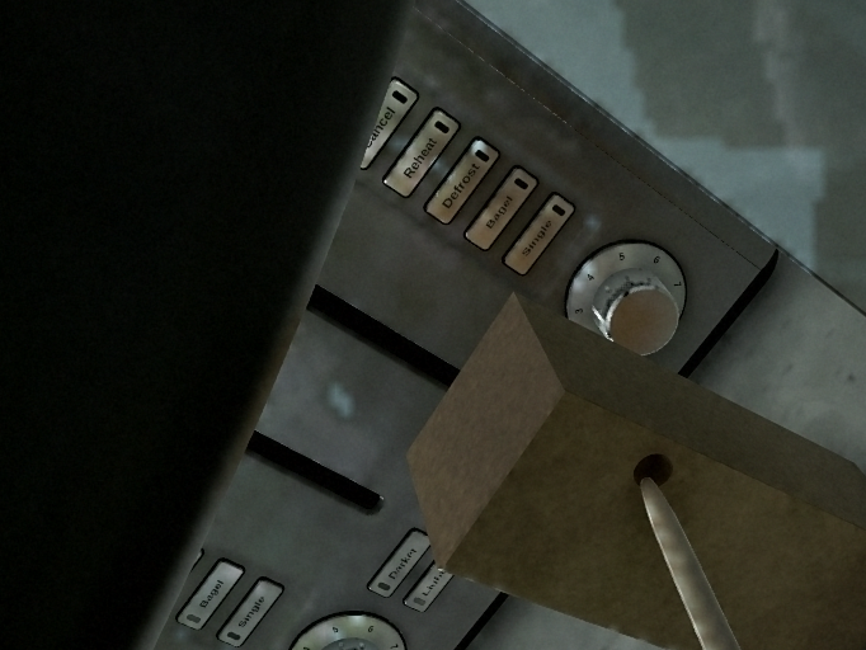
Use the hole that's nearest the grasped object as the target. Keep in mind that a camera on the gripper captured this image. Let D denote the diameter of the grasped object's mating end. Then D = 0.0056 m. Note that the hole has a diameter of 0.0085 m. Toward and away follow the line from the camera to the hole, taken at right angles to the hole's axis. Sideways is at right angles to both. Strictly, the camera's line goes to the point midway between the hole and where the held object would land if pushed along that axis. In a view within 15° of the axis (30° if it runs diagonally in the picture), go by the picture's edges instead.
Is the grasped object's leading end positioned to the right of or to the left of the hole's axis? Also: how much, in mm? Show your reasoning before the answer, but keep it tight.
Leading end at [645, 480], hole at [653, 471]
Gap along the axis ≈ 1.2 mm
Pushed straight in, it lands at [643, 477]
Its miss has a component of 11.2 px to the left
Scale that way ≈ 4.85 px/mm
Offset = 11.2 / 4.85 = 2.3 mm
So: 2.3 mm left
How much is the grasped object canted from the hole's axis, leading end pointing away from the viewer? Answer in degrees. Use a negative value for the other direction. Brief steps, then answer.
If it were straight, the grasped object would be seen about 39° from end-on
It's seen about 36° from end-on
Its back end leans 39 - 36 = 3° toward the viewer, so its leading end points away from the viewer
So: 3
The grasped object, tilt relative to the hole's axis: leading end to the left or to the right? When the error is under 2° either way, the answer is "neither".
right
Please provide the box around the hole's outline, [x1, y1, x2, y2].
[633, 453, 673, 488]
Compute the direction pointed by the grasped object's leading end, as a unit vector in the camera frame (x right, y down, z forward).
[-0.23, -0.46, 0.86]
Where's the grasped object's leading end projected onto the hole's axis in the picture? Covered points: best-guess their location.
[655, 474]
